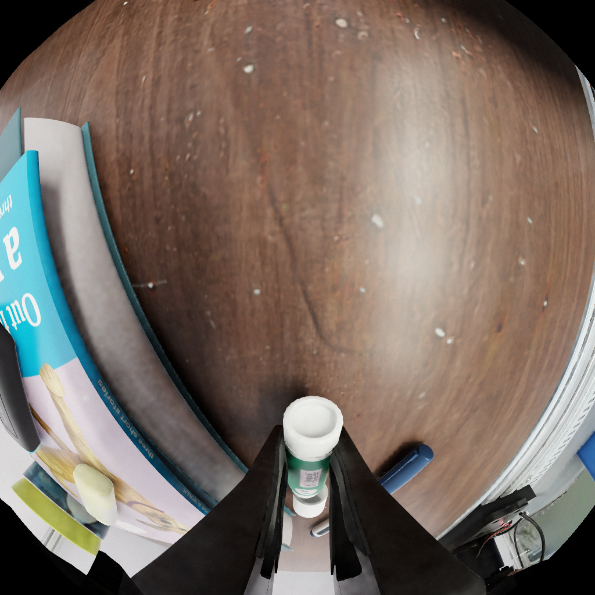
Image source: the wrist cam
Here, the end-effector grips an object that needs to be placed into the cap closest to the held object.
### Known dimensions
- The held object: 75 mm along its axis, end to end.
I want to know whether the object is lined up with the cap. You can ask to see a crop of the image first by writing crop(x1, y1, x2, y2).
crop(200, 390, 350, 540)
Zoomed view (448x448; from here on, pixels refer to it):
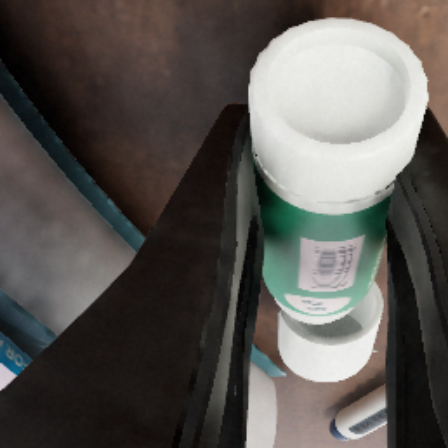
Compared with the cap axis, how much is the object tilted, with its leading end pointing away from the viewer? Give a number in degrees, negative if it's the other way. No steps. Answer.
11.7
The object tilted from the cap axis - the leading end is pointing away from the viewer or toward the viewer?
away
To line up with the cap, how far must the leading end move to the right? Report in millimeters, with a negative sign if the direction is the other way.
3.0
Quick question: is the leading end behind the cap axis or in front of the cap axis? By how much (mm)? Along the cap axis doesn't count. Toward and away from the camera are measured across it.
behind, 0.2 mm
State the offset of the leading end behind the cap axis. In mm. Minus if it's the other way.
0.2
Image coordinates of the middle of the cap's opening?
x=331, y=301
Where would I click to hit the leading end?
x=316, y=289
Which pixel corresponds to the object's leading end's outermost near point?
x=311, y=325
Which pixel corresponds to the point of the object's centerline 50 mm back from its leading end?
x=328, y=182
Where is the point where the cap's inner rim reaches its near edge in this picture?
x=327, y=338
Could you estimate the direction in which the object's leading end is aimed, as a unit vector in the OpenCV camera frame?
[-0.01, 0.87, 0.49]
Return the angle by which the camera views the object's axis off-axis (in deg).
17.2°
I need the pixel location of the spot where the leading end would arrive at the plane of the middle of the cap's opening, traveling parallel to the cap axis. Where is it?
x=315, y=299
